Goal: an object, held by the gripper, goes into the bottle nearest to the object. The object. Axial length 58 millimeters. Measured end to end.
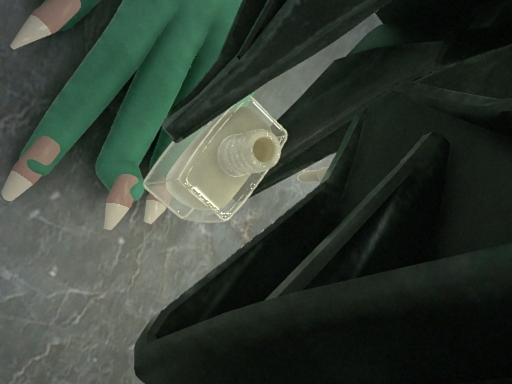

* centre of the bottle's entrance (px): (264, 149)
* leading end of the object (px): (300, 177)
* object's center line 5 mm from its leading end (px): (311, 176)
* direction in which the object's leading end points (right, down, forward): [-0.48, 0.05, 0.87]
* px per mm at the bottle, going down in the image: 3.8
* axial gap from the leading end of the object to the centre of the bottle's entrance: 1.5 mm
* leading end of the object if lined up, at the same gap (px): (267, 148)
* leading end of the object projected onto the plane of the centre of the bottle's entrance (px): (297, 178)

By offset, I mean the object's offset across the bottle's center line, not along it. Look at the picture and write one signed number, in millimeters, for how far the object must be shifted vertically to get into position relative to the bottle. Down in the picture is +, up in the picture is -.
-9.2 mm

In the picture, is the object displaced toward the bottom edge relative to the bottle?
Yes

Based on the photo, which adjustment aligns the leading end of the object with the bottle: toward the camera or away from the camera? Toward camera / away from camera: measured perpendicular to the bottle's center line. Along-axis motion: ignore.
toward

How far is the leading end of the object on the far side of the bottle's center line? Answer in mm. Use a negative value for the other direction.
9.0
